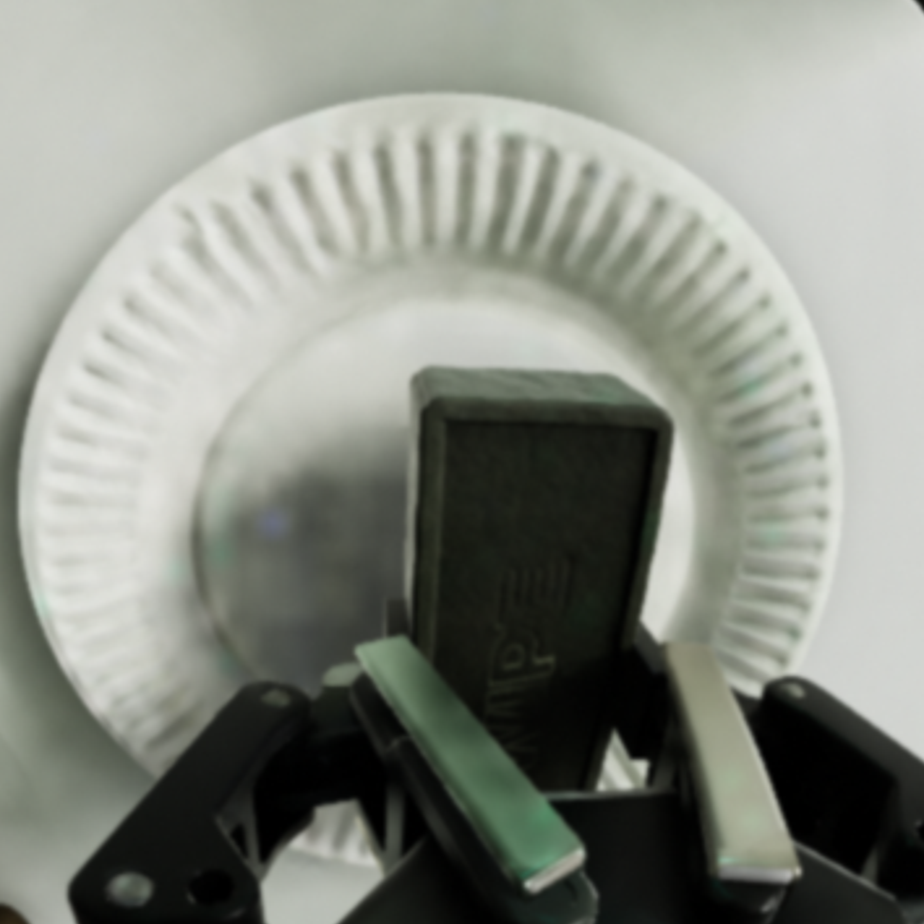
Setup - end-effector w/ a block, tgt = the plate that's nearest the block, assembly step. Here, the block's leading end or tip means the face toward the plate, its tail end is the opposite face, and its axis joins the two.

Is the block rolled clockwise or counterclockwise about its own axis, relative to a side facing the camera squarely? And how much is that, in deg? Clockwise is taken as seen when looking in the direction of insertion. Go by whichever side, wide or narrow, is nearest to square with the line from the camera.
Clockwise, 20°
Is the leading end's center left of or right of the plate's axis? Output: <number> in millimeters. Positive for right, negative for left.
4.1
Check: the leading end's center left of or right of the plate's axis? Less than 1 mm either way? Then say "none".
Right
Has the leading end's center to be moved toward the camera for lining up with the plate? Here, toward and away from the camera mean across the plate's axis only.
Yes
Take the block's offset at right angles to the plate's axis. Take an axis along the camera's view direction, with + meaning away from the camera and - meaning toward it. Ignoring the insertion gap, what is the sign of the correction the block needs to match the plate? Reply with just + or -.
-
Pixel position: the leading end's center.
(499, 615)
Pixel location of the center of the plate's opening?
(472, 576)
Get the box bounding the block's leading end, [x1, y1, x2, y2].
[394, 363, 626, 792]
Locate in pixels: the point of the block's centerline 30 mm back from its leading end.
(520, 687)
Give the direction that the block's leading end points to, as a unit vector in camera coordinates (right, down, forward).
[0.04, -0.45, 0.89]
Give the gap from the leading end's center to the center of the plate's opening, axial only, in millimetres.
6.2 mm
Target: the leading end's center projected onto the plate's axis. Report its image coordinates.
(475, 588)
